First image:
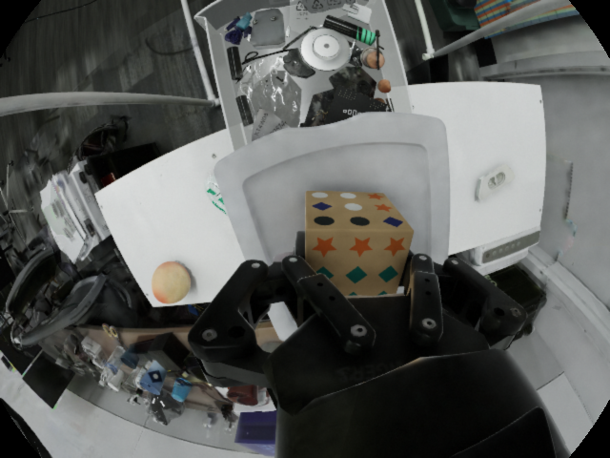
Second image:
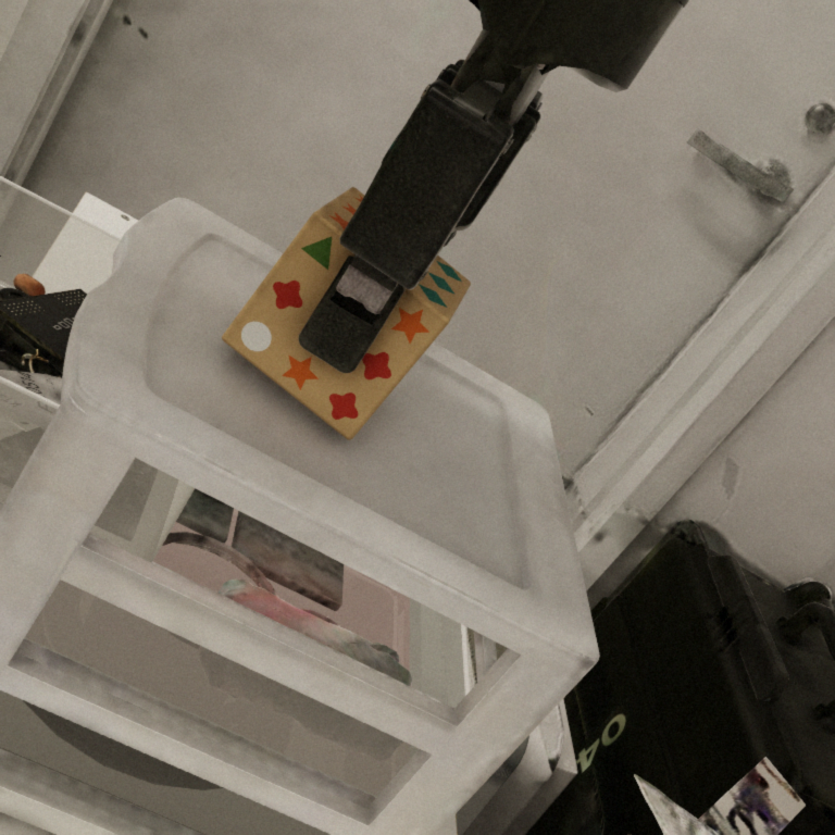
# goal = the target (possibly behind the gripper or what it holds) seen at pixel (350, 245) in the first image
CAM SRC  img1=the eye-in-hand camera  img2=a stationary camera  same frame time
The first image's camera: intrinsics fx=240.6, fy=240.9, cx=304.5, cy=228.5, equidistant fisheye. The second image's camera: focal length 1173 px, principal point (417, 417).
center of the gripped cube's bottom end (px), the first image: (342, 226)
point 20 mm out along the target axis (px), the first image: (353, 258)
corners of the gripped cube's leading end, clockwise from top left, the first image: (305, 190), (384, 192), (373, 257), (304, 257)
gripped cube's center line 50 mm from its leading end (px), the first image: (354, 266)
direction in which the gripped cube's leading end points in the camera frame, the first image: [0.00, -0.48, 0.88]
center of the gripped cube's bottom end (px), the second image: (305, 367)
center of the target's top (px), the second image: (345, 395)
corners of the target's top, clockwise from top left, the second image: (191, 226), (502, 403), (530, 597), (117, 382)
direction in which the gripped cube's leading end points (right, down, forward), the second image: [-0.60, 0.71, 0.36]
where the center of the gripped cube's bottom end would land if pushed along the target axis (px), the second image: (300, 375)
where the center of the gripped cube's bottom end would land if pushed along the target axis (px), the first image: (342, 224)
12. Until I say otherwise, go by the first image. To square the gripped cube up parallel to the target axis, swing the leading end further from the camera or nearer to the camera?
further
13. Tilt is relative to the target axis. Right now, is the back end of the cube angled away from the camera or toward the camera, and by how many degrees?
Away from the camera, 4.8 degrees
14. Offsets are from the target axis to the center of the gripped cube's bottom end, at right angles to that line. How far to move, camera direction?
19.4 mm away from the camera.
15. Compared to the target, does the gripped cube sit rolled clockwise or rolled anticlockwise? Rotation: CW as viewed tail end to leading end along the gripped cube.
clockwise
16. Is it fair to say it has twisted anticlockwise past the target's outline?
No
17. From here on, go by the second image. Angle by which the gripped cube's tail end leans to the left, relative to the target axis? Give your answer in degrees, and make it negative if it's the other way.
-4.3
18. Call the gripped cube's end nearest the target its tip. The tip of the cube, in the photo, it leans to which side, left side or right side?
left
